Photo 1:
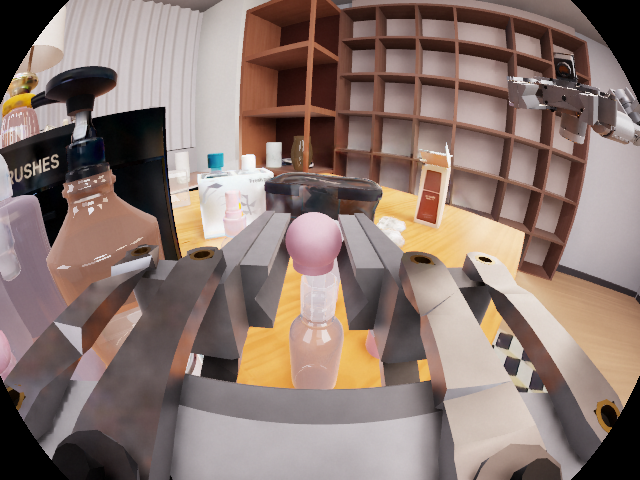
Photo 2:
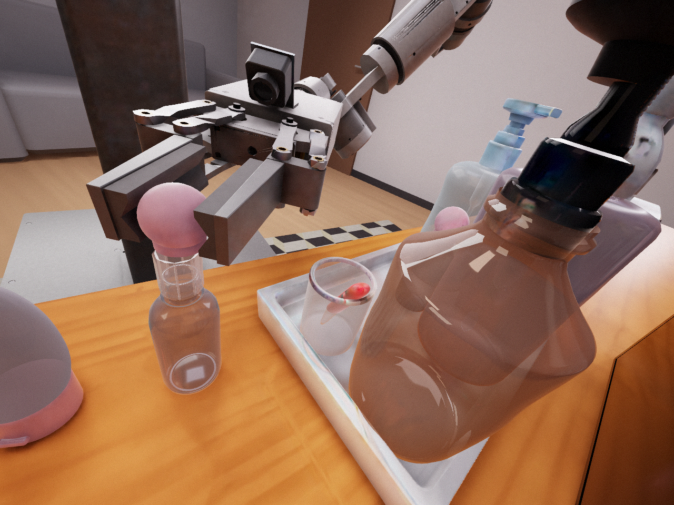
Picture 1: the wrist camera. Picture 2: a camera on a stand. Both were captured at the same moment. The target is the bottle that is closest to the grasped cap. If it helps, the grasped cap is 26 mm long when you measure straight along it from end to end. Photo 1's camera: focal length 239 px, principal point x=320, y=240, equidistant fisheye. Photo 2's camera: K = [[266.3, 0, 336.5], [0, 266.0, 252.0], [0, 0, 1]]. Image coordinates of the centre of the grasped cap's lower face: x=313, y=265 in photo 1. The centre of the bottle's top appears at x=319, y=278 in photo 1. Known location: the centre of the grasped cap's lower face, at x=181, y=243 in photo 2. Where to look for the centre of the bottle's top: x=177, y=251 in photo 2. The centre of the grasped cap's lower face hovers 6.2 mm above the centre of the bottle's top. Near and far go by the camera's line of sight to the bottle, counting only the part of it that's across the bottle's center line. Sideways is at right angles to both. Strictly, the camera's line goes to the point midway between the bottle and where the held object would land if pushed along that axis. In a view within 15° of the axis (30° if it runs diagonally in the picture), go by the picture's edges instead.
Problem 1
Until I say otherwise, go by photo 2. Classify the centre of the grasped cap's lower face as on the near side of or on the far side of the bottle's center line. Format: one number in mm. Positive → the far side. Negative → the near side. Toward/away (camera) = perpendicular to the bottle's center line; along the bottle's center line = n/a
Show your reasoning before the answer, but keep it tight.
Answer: Photo 2: bottom at x=181, y=243, bottle at x=177, y=251
Photo 1: bottom at x=313, y=265, bottle at x=319, y=278
Let g be the gap along the axis, d the offset away from photo 2's camera, and s the offset to the right in photo 2
s ≈ 1.8 mm
In photo 2 it looks 3.2 mm out along the axis: 0.81 g + 0.58 d = 3.2
In photo 1 it looks 5.9 mm out along the axis: 0.83 g - 0.46 d - 0.32 s = 5.9
Solving: g = 6.1 mm, d = -3.0 mm
Answer: -3.0
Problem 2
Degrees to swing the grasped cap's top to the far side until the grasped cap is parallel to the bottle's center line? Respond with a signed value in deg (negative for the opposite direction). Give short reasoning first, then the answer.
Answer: Bottom at x=181, y=243
20 mm back along its center line: x=175, y=199
If it were straight, that would be at x=175, y=199
The difference has a component of 0.6 px to the near side
At about 1.21 px/mm, that's 0.6 / 1.21 = 0.5 mm
Its top leans asin(0.5 / 20) = 1° that way, so its bottom points to the far side
Answer: 1
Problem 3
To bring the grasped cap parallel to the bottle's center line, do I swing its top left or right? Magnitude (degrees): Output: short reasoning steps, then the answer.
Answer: Bottom at x=181, y=243
20 mm back along its center line: x=175, y=199
If it were straight, that would be at x=175, y=199
The difference has a component of 0.2 px left
At about 3.11 px/mm, that's 0.2 / 3.11 = 0.1 mm
Its top leans asin(0.1 / 20) = 0° that way
Answer: 0°
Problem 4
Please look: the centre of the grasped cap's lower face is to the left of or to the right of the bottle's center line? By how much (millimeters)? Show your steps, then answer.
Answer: Bottom at x=181, y=243, bottle at x=177, y=251
Gap along the axis ≈ 6.2 mm
Pushed straight on, it lands at x=182, y=255
Its miss has a component of 4.8 px right
Scale that way ≈ 2.69 px/mm
Offset = 4.8 / 2.69 = 1.8 mm
Answer: Right, 1.8 mm
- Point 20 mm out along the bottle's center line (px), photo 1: x=321, y=240
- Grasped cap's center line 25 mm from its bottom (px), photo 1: x=314, y=215
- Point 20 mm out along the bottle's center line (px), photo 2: x=171, y=210
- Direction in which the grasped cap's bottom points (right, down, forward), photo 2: [-0.23, 0.79, 0.57]
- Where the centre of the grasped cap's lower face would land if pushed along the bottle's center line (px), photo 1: x=312, y=276
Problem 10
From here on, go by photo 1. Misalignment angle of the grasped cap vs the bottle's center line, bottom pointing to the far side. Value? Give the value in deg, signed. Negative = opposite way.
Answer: -1
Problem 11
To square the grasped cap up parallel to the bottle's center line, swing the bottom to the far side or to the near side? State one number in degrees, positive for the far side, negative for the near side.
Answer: 1
